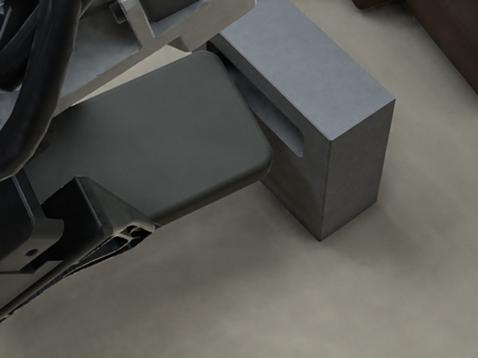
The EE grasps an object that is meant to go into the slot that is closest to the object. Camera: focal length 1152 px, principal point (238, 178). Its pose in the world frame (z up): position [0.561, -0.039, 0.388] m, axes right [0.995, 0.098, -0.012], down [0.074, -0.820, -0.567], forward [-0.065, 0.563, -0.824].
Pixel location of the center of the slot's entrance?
(253, 98)

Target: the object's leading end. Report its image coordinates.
(245, 107)

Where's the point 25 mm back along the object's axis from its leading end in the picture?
(185, 134)

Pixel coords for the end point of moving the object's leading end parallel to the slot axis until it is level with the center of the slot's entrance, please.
(253, 102)

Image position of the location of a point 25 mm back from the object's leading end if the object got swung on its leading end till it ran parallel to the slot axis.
(191, 141)

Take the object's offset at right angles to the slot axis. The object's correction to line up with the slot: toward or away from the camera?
Toward

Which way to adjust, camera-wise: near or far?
Near.

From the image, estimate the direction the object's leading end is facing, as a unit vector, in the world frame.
[0.83, 0.55, 0.04]

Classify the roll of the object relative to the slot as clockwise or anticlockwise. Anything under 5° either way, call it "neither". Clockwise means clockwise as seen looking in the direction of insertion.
clockwise

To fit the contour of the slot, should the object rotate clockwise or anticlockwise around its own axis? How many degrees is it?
anticlockwise, 11°

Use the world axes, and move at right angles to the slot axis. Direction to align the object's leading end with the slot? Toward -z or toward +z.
+z

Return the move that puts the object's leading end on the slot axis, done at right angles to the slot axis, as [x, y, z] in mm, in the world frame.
[0.0, 0.0, 2.4]

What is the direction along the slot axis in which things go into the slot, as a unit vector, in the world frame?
[0.72, 0.69, 0.00]

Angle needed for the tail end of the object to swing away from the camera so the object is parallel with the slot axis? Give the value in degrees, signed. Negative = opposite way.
-8

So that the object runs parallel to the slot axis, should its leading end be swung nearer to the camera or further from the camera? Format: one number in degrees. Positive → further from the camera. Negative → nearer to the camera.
8

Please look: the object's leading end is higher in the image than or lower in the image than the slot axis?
lower

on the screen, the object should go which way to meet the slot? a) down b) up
b
